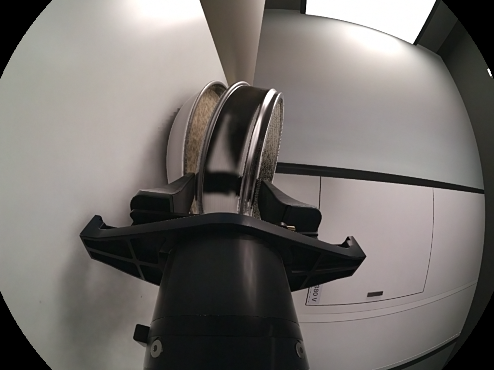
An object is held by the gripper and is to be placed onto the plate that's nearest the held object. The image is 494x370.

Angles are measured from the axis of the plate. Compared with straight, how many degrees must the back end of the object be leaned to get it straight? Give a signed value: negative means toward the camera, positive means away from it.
+4°
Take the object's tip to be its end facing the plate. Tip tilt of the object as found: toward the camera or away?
As found, the tip is tilted 4° away from the camera.
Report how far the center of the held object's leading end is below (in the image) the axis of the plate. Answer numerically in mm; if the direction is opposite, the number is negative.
4
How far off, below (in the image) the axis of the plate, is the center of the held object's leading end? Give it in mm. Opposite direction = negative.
4
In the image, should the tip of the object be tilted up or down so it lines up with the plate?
down
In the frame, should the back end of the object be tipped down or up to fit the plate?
up
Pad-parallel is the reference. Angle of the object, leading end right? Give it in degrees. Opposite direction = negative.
-70
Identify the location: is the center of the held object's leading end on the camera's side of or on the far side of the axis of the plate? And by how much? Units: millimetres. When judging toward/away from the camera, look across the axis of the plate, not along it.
Hard to tell from this view: probably between 20 mm to the camera's side and 0 mm. A closer look or another angle would help.
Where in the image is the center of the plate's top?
(221, 158)
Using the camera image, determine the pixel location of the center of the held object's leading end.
(233, 161)
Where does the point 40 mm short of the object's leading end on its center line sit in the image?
(263, 167)
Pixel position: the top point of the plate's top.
(227, 86)
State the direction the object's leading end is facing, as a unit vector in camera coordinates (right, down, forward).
[-0.96, -0.22, 0.20]
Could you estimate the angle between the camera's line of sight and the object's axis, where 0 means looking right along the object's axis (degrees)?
73°
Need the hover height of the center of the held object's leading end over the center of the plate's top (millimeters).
21 mm
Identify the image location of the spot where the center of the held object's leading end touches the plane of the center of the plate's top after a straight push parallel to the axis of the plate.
(218, 161)
